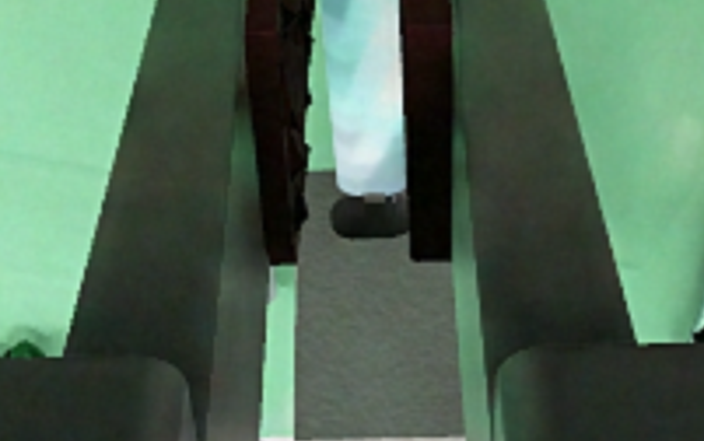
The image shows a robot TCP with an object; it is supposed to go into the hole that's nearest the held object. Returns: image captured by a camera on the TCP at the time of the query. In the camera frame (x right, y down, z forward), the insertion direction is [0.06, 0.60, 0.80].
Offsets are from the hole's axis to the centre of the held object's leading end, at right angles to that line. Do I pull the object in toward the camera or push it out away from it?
Push it out away from the camera, 2.7 mm.

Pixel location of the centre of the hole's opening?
[372, 216]

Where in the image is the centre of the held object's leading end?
[373, 182]

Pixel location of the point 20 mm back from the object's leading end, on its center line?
[368, 95]

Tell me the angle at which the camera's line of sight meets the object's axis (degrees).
30

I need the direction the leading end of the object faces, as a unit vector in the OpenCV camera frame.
[0.05, 0.60, 0.80]

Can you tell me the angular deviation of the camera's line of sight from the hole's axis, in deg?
28

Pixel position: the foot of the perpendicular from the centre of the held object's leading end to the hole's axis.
[368, 164]

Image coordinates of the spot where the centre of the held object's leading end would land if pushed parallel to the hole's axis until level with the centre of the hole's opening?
[376, 233]
